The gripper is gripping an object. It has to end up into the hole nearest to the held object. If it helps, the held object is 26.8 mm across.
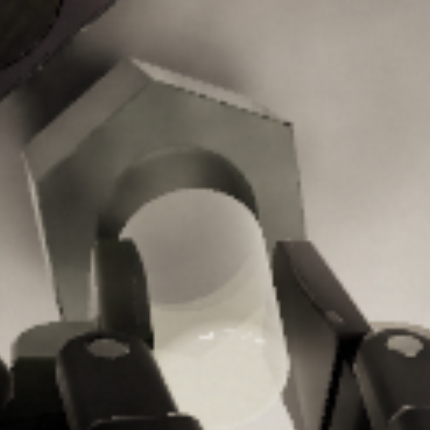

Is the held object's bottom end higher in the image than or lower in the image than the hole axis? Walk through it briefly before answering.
Leading end at (189, 252), hole at (178, 227)
Gap along the axis ≈ 6.2 mm
Pushed straight in, it lands at (182, 241)
Its miss has a component of 14.6 px down in the image
Scale that way ≈ 5.12 px/mm
Offset = 14.6 / 5.12 = 2.9 mm
=> Lower
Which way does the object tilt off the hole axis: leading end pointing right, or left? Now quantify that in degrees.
Right, 5 degrees
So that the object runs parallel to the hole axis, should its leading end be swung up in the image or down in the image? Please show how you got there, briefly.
Leading end at (189, 252)
30 mm back along its center line: (213, 359)
If it were straight, that would be at (236, 318)
The difference has a component of 42.1 px down in the image
At about 5.9 px/mm, that's 42.1 / 5.9 = 7.1 mm
Its rear end leans asin(7.1 / 30) = 14° that way, so its leading end points up in the image
=> Down
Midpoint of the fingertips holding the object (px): (198, 290)
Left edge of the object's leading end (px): (115, 251)
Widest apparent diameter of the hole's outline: 167 px
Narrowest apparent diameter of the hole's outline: 152 px
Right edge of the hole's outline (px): (258, 223)
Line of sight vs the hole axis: 23 degrees
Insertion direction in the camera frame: [-0.07, -0.19, 0.98]
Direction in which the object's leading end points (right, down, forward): [0.02, -0.42, 0.91]
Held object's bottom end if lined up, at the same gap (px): (186, 237)
